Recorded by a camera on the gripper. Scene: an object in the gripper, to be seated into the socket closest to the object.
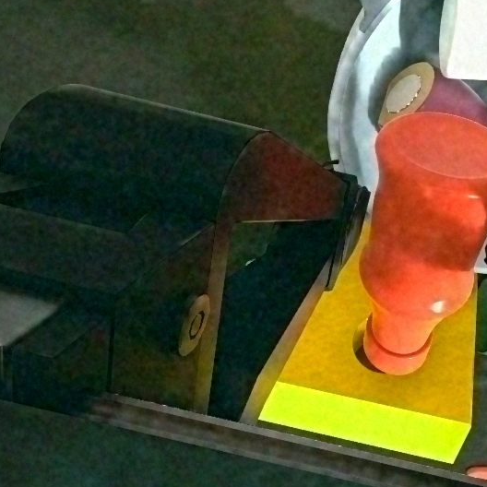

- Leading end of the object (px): (395, 346)
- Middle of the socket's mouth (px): (384, 342)
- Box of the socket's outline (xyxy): [352, 314, 415, 373]
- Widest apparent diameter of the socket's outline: 63 px
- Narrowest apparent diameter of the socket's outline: 59 px
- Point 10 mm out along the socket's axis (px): (386, 327)
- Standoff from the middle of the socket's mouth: 20.1 mm
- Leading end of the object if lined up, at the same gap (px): (388, 311)

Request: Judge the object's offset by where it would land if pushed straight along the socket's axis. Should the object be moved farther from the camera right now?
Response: Yes

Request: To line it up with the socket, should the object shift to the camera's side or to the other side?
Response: the other side

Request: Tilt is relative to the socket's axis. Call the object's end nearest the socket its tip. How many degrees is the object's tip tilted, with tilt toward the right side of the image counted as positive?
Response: -4°

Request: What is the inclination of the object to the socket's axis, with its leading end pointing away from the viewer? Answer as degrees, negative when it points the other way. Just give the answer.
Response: -6

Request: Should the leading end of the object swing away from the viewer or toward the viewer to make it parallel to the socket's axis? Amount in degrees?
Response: Away, 6°
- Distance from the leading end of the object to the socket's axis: 12.8 mm
